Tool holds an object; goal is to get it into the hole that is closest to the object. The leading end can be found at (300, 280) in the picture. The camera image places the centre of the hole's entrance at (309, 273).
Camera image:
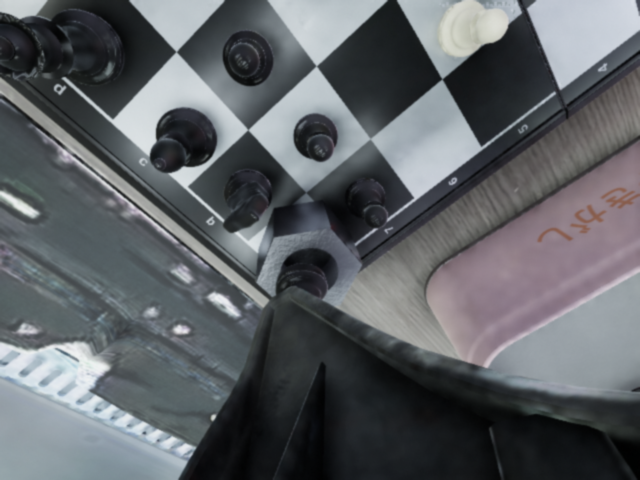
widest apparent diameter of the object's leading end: 50 px
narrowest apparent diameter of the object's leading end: 34 px
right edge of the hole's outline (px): (338, 269)
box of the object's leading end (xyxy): [275, 262, 325, 296]
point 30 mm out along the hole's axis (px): (318, 331)
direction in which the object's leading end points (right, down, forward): [-0.12, -0.64, 0.76]
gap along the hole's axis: 3.5 mm
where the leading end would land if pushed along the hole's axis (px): (300, 274)
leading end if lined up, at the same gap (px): (310, 279)

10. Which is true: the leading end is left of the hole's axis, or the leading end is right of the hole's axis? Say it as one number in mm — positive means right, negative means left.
-3.4

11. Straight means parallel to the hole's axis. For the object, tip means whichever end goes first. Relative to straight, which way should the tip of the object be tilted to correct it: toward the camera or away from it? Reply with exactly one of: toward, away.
away

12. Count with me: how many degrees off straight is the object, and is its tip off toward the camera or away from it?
12 degrees, toward the camera.
